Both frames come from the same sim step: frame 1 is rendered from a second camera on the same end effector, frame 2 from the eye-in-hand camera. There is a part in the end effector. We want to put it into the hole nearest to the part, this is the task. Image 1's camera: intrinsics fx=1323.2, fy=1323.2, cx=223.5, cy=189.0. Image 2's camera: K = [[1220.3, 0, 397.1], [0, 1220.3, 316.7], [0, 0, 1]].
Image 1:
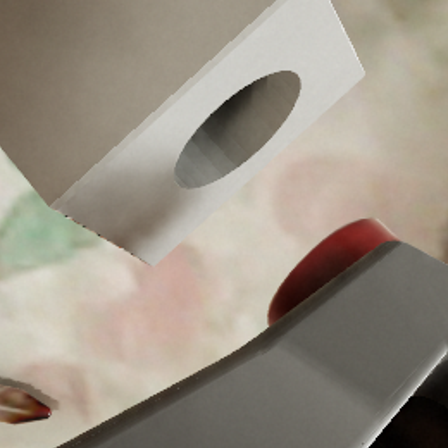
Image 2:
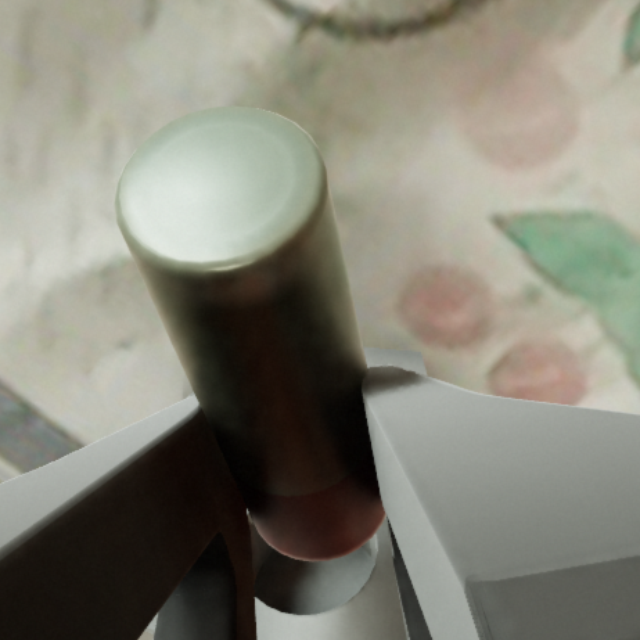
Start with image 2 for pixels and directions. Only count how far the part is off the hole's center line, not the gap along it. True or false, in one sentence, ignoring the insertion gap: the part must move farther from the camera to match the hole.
True, it must move farther from the camera.
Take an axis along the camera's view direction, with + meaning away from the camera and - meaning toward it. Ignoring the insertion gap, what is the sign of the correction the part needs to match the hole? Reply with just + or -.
+
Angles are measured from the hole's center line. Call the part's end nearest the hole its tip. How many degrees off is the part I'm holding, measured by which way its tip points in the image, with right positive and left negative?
3°
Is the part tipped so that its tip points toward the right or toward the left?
Its tip points toward the right.
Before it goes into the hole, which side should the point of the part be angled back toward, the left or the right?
It should be angled back toward the left.
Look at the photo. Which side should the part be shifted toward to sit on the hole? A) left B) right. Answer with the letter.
A
